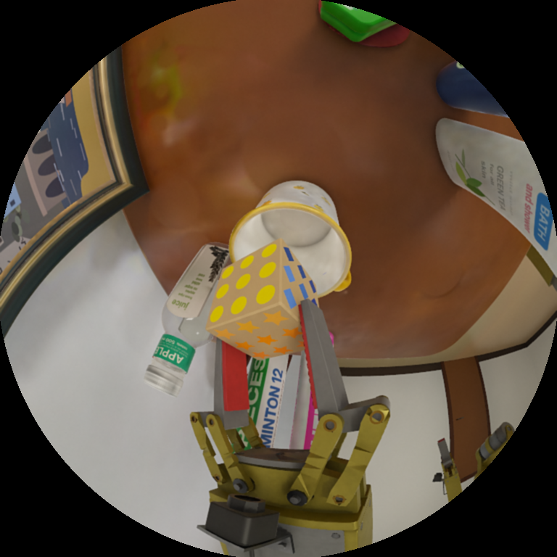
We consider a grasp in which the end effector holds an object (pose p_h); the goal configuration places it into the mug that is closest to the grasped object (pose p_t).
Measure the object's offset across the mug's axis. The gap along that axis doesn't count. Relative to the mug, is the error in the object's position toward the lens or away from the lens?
Away from the lens
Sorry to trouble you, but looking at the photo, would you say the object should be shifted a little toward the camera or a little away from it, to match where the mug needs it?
toward
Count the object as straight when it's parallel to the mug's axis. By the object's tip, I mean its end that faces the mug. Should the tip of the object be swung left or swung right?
It should be swung right.
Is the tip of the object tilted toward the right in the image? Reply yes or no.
no
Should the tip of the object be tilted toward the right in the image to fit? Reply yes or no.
yes
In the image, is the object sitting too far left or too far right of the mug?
Left
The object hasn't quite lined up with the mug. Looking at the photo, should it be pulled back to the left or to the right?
It should be pulled back to the right.
